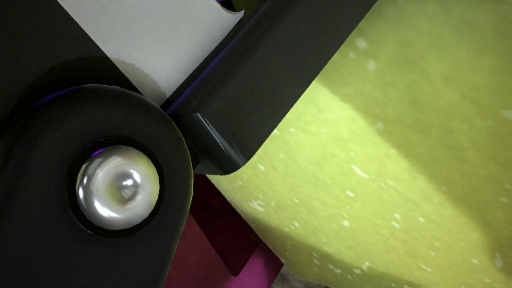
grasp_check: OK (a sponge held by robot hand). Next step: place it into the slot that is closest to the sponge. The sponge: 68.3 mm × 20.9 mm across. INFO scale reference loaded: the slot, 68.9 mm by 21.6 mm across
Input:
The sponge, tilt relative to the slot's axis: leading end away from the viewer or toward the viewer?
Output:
away
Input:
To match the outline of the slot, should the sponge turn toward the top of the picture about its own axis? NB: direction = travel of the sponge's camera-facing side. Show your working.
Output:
Across its leading end, its midline runs from (133, 23) to (317, 246)
Matched to the slot, that would run from (142, 15) to (311, 254)
So it's rolled about 4° toward the bottom of the picture
So: yes
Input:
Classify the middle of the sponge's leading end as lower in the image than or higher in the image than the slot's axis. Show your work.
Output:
Leading end at (235, 147), slot at (191, 140)
Gap along the axis ≈ 7.3 mm
Pushed straight in, it lands at (211, 147)
Its miss has a component of 8.2 px toward the bottom of the picture
Scale that way ≈ 4.45 px/mm
Offset = 8.2 / 4.45 = 1.8 mm
So: lower
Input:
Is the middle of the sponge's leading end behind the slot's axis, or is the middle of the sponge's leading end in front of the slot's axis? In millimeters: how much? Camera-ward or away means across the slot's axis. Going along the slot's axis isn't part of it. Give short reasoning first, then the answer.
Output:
Leading end at (235, 147), slot at (191, 140)
Gap along the axis ≈ 7.3 mm
Pushed straight in, it lands at (211, 147)
Its miss has a component of 20.0 px away from the viewer
Scale that way ≈ 3.22 px/mm
Offset = 20.0 / 3.22 = 6.2 mm
So: behind, 6.2 mm
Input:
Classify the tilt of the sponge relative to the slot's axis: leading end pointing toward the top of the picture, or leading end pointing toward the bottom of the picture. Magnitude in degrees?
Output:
down, 1 degree
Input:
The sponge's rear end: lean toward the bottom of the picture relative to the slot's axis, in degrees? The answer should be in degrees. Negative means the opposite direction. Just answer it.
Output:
-1
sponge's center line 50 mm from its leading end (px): (425, 140)
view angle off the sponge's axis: 34 degrees
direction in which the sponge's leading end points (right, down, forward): [-0.58, 0.02, 0.81]
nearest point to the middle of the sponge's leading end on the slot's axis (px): (215, 139)
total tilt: 14 degrees
